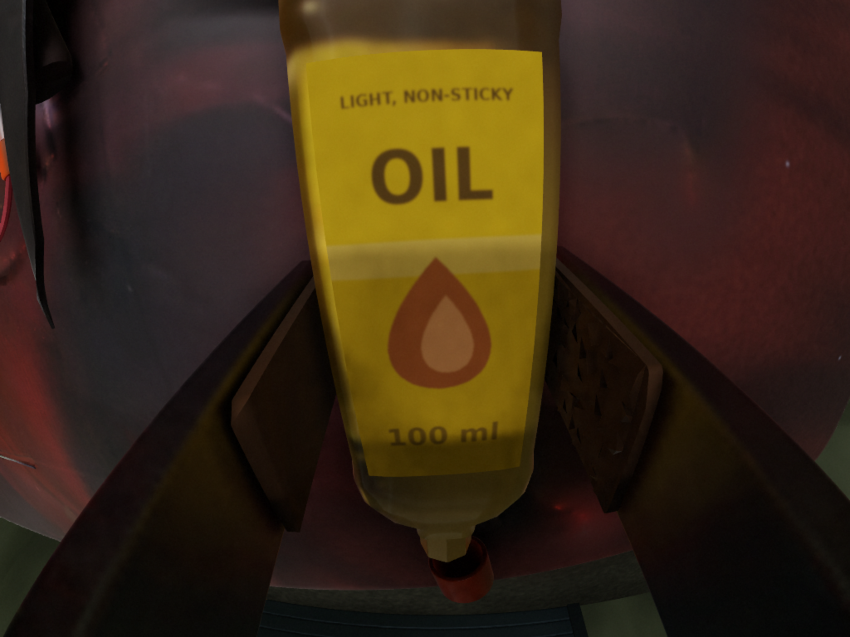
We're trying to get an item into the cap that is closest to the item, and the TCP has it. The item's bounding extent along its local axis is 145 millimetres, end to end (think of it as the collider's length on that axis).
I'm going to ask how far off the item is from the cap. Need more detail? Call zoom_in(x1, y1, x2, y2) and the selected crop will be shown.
zoom_in(310, 410, 530, 630)
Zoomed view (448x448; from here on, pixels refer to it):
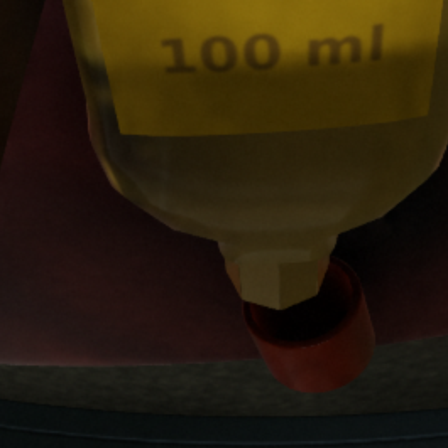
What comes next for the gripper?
Swing the item's tail end 9.6° left and 6.2° farther from the camera, pivoting on its leading end. Move the item 1.7 mm right and 1.2 mm farther from the camera. Then push it straight in.
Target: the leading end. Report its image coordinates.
(277, 267)
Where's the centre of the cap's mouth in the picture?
(300, 298)
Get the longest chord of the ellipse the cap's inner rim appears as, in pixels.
104 px
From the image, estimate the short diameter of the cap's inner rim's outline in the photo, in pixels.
81 px
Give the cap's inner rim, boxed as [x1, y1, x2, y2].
[250, 257, 351, 341]
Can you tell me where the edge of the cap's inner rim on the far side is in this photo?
(285, 260)
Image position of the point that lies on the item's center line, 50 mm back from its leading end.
(268, 41)
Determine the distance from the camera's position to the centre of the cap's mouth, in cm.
14.7 cm
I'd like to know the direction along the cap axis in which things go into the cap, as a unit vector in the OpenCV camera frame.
[0.24, 0.89, 0.40]
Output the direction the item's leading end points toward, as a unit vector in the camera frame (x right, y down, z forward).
[0.05, 0.88, 0.46]
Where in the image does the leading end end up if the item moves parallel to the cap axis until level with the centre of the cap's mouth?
(293, 307)
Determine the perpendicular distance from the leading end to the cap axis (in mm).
2.1 mm
